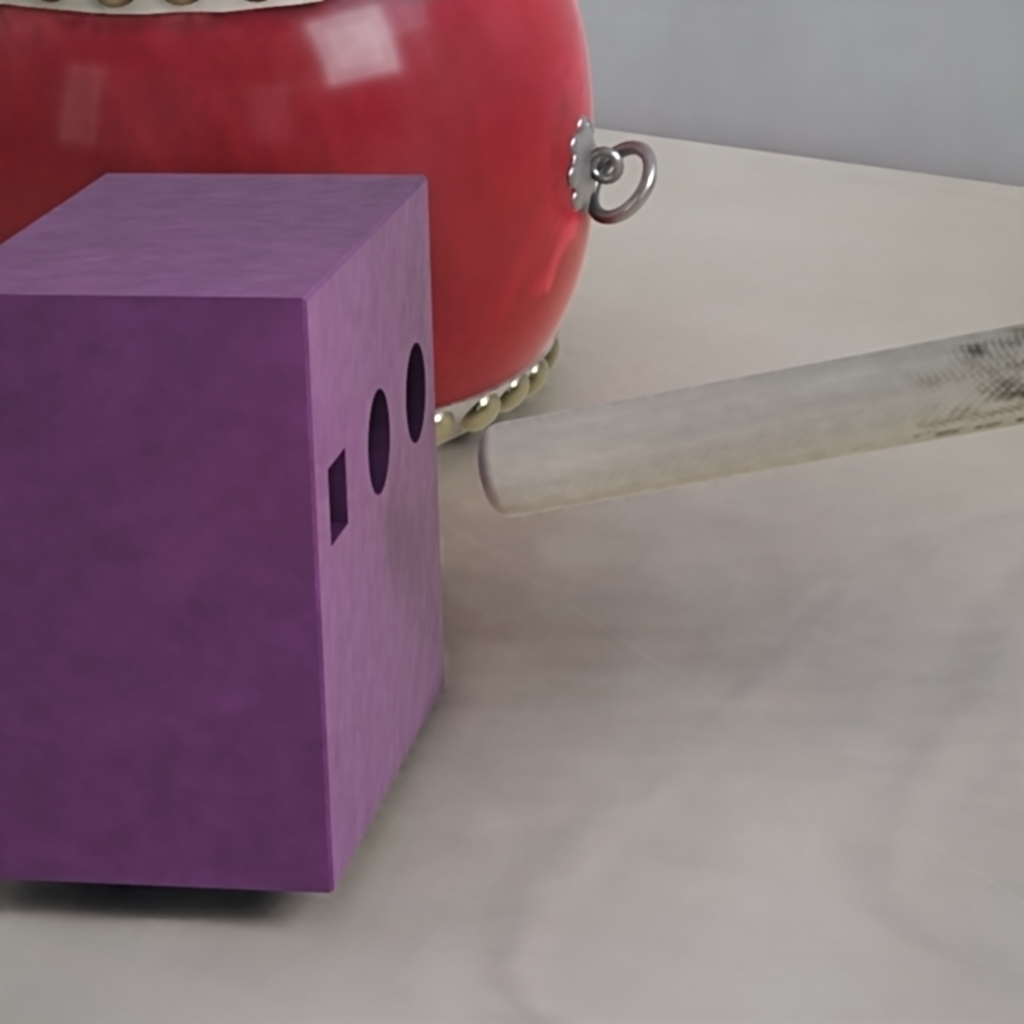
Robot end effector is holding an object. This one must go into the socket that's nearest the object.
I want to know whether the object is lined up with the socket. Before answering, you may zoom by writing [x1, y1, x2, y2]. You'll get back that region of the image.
[210, 210, 810, 810]
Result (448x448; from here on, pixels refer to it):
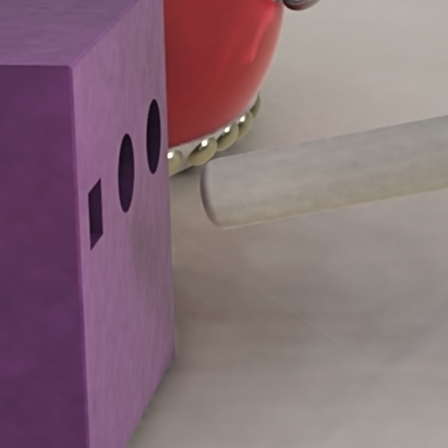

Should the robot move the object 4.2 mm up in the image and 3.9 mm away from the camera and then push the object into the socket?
No. Tilt the object's back end 11 degrees down in the image and 6 degrees away from the camera, pivoting on its leading end. Then make that move, and push it straight in.

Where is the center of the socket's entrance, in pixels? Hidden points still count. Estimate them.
[126, 173]

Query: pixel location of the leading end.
[207, 196]

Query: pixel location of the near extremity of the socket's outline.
[118, 172]

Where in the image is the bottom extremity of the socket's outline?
[125, 213]

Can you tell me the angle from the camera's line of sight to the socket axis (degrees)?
78

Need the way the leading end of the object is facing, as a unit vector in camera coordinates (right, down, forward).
[-0.95, 0.17, 0.27]

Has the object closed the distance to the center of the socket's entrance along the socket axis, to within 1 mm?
No

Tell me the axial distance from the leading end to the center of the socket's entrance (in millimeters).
16.9

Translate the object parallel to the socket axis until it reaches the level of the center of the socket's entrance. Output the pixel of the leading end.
[121, 194]

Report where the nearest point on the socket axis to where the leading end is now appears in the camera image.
[211, 174]

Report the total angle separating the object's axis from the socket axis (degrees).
13
